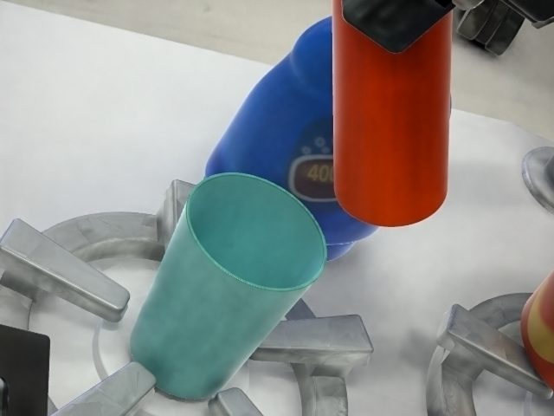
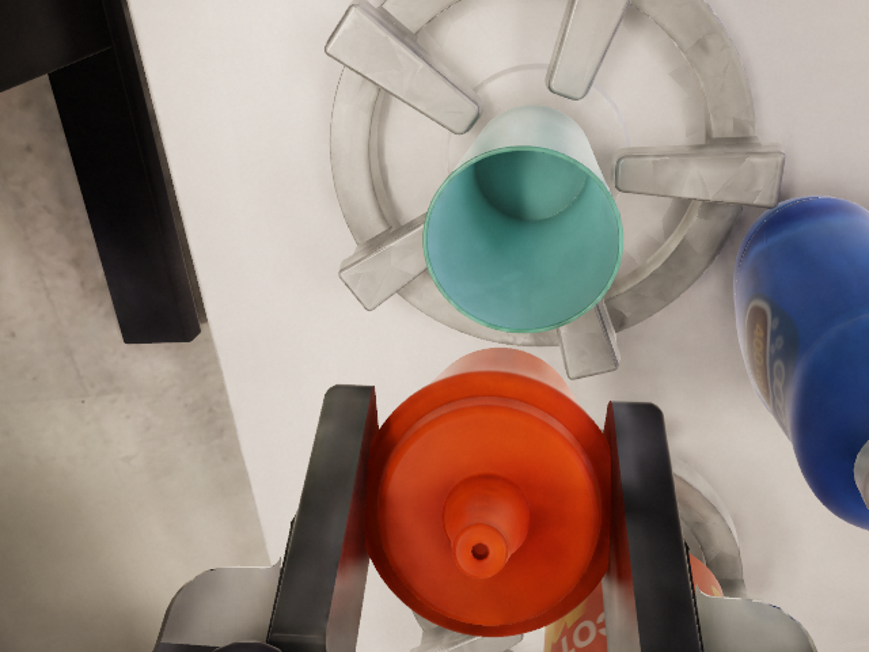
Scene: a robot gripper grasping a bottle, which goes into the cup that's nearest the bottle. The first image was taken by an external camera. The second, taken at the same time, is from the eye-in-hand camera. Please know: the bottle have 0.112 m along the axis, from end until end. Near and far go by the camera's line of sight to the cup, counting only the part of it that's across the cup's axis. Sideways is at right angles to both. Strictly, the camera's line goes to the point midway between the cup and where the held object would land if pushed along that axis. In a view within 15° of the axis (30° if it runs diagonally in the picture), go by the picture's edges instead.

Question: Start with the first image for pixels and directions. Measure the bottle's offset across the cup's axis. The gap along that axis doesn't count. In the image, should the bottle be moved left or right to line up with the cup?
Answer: Left
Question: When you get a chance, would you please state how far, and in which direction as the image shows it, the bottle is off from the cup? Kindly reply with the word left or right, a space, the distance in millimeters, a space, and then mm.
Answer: right 28.1 mm
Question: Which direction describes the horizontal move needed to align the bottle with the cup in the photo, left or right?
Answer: Left
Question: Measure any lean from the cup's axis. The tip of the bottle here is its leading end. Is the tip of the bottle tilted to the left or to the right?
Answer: The tip is tilted to the right.
